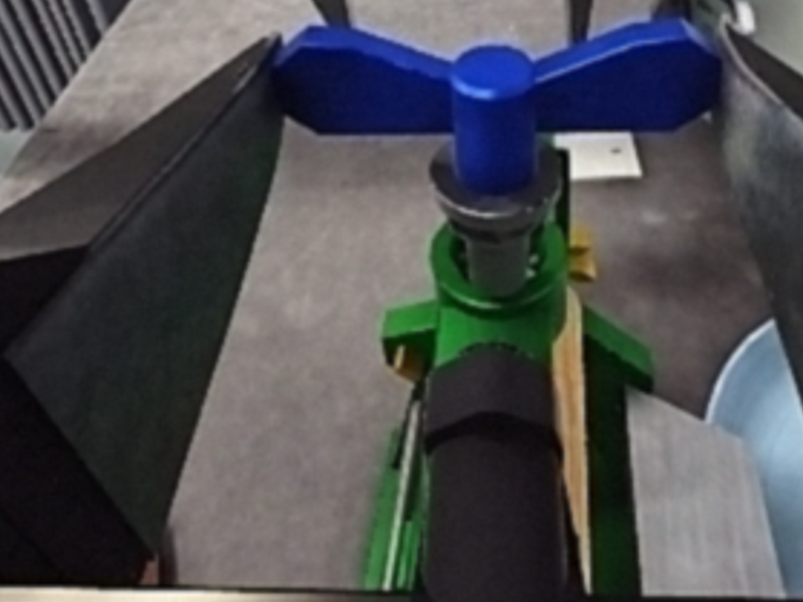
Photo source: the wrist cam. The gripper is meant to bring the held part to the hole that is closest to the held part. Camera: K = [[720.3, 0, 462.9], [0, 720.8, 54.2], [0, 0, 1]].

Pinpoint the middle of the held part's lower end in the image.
[498, 277]
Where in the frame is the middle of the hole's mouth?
[497, 248]
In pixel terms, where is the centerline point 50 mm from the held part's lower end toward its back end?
[493, 78]
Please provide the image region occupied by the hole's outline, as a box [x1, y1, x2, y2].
[451, 215, 543, 286]
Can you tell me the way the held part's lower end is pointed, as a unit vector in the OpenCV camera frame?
[0.04, 0.83, 0.56]
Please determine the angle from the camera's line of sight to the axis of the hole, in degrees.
41.8°
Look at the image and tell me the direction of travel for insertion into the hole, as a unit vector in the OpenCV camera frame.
[0.07, 0.84, 0.54]
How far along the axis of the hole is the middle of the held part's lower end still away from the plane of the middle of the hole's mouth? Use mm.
3 mm
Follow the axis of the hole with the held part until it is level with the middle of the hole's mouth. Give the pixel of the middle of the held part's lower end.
[498, 286]
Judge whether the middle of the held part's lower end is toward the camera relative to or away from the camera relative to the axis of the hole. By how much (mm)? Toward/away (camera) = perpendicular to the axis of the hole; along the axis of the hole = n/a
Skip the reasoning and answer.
Toward, 10 mm
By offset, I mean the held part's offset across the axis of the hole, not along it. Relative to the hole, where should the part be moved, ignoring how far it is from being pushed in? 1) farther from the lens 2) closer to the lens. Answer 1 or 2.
1
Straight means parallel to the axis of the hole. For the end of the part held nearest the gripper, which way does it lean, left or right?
right
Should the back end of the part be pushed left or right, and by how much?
Left, 1.6°
